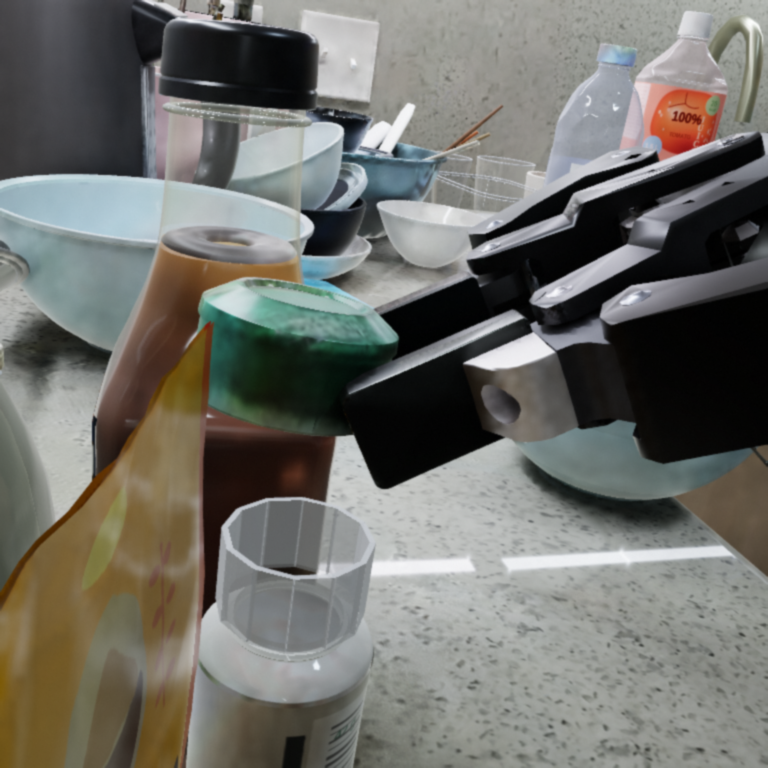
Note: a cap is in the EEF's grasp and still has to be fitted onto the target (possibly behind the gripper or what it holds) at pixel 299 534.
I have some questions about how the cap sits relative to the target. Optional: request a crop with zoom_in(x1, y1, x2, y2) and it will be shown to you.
zoom_in(60, 200, 530, 670)
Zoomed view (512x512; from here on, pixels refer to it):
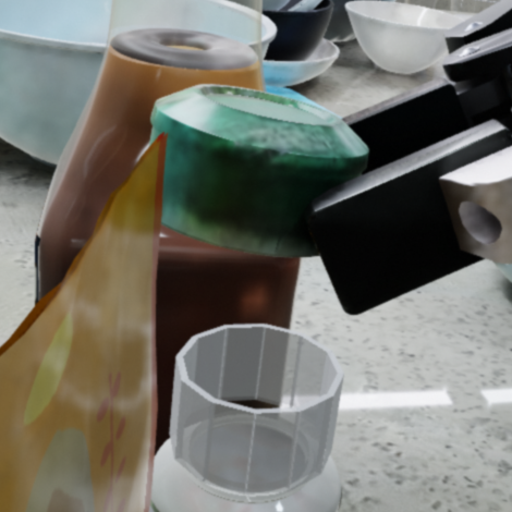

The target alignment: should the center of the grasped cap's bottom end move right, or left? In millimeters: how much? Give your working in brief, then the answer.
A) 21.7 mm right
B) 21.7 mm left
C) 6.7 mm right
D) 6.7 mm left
Lower end at (243, 220), target at (261, 364)
Gap along the axis ≈ 30.1 mm
Pushed straight on, it lands at (228, 357)
Its miss has a component of 33.5 px left
Scale that way ≈ 4.99 px/mm
Offset = 33.5 / 4.99 = 6.7 mm
Answer: C

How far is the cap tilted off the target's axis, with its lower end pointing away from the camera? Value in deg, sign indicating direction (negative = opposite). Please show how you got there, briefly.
If it were straight, the cap would be seen about 67° from end-on
It's seen about 73° from end-on
Its upper end leans 73 - 67 = 6° farther from the camera, so its lower end points closer to the camera
Answer: -6

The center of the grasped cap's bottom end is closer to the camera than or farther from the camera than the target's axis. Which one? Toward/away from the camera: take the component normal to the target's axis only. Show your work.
Lower end at (243, 220), target at (261, 364)
Gap along the axis ≈ 30.1 mm
Pushed straight on, it lands at (228, 357)
Its miss has a component of 3.8 px farther from the camera
Scale that way ≈ 2.63 px/mm
Offset = 3.8 / 2.63 = 1.4 mm
Answer: farther

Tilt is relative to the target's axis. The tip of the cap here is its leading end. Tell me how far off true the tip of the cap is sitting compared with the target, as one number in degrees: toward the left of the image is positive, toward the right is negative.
5°
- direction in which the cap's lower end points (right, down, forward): [-0.23, 0.94, 0.25]
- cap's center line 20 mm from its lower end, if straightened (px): (254, 120)
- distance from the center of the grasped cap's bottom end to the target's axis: 6.9 mm
